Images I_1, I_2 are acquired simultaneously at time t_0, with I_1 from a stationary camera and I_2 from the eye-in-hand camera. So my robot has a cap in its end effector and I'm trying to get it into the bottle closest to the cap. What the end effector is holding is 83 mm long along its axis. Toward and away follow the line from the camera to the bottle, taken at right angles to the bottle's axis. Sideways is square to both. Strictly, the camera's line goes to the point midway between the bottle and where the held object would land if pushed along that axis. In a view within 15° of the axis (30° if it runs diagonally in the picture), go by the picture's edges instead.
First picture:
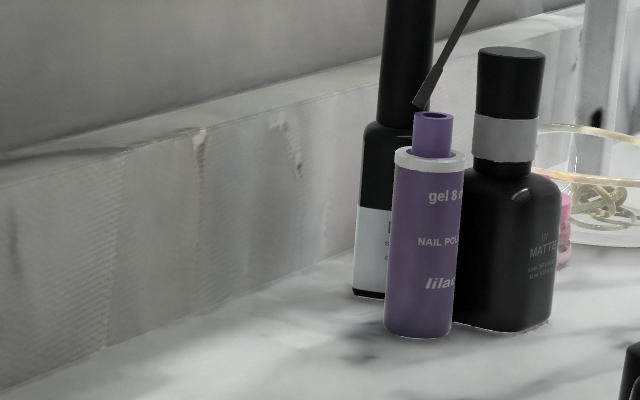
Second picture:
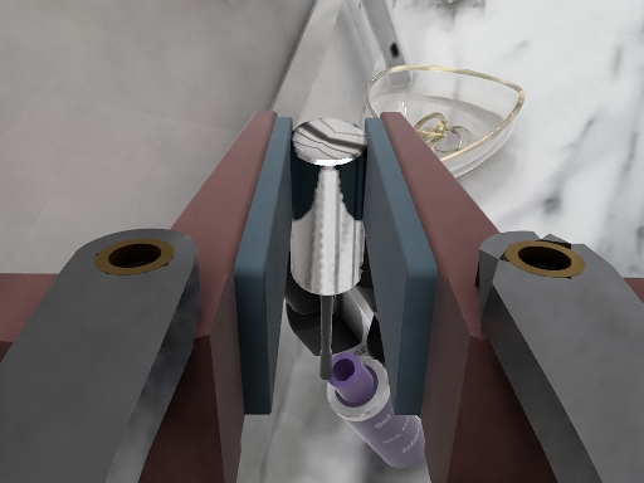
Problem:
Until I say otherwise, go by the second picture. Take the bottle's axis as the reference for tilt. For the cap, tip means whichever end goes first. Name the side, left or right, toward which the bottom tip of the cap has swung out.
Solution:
left
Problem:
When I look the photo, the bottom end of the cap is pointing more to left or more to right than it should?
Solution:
left
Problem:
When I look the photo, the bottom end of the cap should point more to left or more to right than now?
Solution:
right
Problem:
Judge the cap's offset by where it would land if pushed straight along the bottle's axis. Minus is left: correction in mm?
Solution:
4.6 mm
